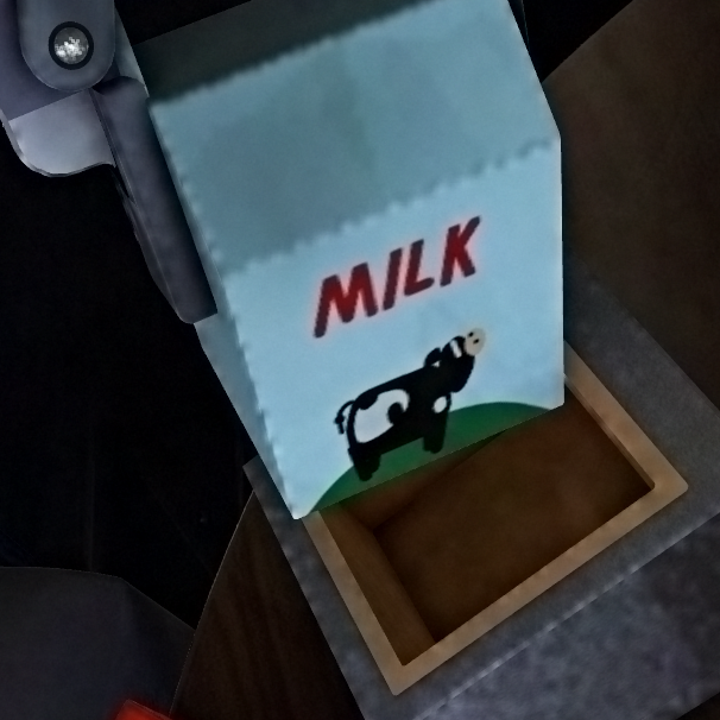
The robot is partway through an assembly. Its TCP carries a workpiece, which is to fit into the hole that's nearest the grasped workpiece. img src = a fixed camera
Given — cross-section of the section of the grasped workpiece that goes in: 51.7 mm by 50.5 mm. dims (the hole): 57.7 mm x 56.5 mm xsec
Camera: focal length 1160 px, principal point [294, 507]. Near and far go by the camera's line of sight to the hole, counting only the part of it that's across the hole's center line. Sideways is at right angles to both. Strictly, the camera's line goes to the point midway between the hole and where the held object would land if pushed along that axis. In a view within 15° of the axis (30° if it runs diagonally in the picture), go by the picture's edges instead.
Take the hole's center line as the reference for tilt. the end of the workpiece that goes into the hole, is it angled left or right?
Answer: left
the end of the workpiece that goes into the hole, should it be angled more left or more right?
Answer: right
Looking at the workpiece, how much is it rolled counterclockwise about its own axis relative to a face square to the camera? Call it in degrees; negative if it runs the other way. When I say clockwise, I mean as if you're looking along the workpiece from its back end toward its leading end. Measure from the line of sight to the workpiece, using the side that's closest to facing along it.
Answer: 16
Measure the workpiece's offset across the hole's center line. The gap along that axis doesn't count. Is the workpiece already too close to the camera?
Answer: No
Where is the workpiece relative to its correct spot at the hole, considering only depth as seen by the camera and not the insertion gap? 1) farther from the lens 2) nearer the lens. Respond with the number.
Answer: 1
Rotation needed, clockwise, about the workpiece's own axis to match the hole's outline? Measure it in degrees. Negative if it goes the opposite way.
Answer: 1
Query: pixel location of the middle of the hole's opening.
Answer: [457, 476]
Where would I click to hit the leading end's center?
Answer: [371, 374]
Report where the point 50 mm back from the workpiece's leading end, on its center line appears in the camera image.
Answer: [326, 141]
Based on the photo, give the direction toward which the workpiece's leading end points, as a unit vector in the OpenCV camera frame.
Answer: [0.19, 0.62, 0.76]
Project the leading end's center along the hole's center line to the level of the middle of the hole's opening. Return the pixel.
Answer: [441, 446]
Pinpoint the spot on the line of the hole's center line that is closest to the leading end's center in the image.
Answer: [387, 405]
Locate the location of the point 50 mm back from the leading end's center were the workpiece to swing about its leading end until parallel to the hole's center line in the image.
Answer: [214, 212]
